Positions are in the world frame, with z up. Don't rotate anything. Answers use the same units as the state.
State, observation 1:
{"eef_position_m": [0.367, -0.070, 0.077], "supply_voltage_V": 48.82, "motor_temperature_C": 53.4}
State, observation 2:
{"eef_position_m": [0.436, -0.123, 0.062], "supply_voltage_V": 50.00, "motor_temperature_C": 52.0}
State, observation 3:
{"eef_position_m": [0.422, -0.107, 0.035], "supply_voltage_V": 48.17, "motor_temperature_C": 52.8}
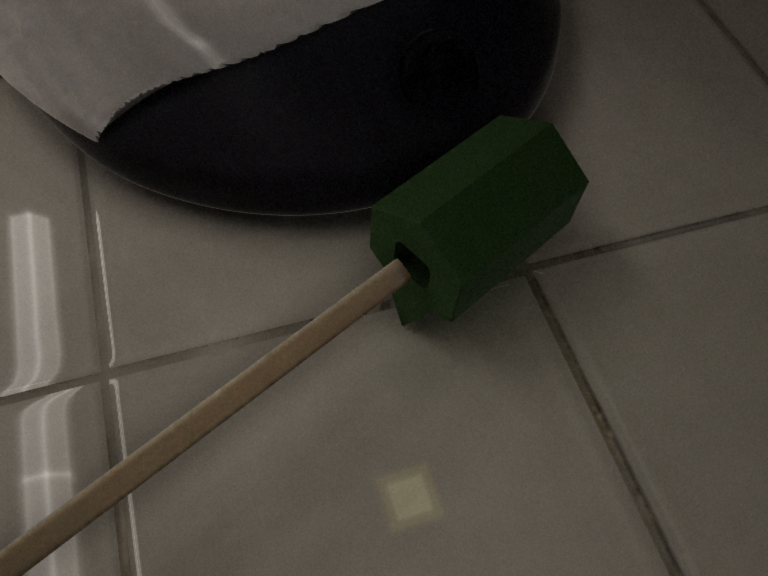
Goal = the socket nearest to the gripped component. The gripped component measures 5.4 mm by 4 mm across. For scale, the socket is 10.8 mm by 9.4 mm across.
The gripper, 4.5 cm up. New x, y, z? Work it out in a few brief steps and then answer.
Now at [0.422, -0.107, 0.035]
Move by [0.000, 0.000, 0.045]
x: 0.422 + 0.000 = 0.422
y: -0.107 + 0.000 = -0.107
z: 0.035 + 0.045 = 0.080
=> [0.422, -0.107, 0.080]
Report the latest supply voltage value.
48.17 V
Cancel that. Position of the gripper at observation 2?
[0.436, -0.123, 0.062]
